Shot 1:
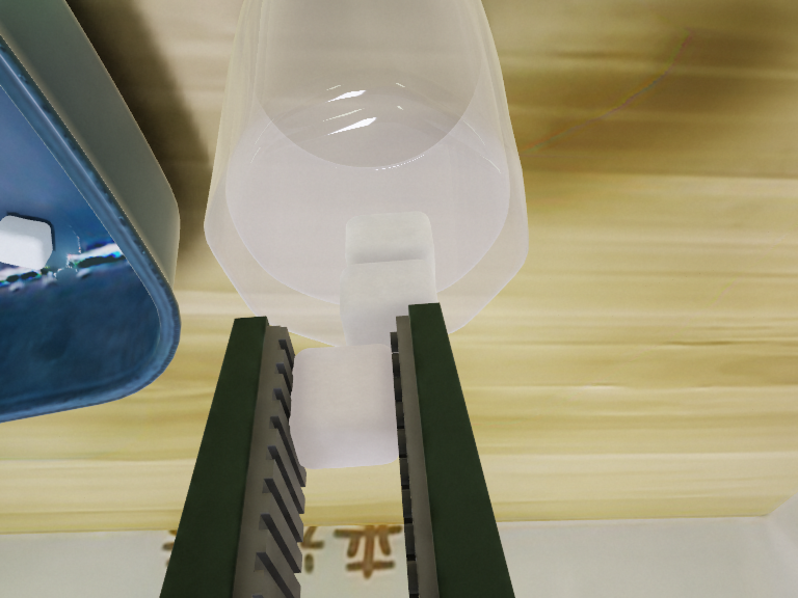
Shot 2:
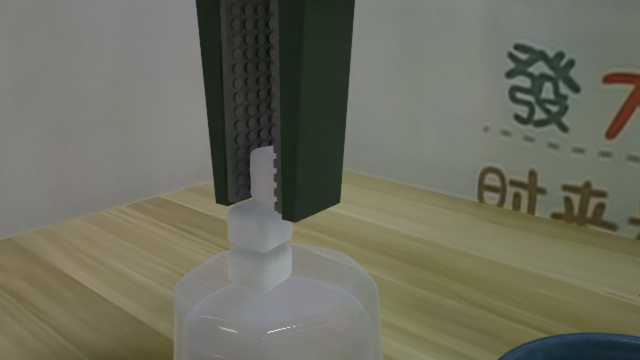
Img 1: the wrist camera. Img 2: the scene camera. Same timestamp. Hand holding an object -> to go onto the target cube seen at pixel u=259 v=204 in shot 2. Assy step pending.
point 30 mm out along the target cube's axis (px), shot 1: x=403, y=521
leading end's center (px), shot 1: x=346, y=362
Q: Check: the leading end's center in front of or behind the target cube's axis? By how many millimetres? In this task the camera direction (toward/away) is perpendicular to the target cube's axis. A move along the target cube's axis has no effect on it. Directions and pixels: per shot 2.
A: in front, 4.2 mm
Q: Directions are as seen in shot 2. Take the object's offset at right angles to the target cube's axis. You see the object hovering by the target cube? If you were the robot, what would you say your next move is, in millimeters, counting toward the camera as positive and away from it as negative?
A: -4.2 mm
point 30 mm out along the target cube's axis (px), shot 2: x=255, y=110
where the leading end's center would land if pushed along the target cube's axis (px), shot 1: x=346, y=350
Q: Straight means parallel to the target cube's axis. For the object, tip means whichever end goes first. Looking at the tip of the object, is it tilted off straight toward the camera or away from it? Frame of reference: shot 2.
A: Toward
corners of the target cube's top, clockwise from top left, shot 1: x=341, y=316, x=436, y=308, x=437, y=366, x=352, y=373
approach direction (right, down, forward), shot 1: [-0.06, -0.71, 0.70]
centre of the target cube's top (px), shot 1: x=392, y=343
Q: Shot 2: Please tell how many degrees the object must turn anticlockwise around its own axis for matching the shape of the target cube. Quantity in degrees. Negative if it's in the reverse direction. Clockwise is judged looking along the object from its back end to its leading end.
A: 3
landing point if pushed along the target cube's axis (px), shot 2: x=280, y=208
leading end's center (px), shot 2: x=280, y=200
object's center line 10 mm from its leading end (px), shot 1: x=346, y=416
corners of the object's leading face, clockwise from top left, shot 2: x=248, y=200, x=274, y=192, x=312, y=201, x=286, y=210
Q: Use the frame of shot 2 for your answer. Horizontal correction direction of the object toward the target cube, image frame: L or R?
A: L
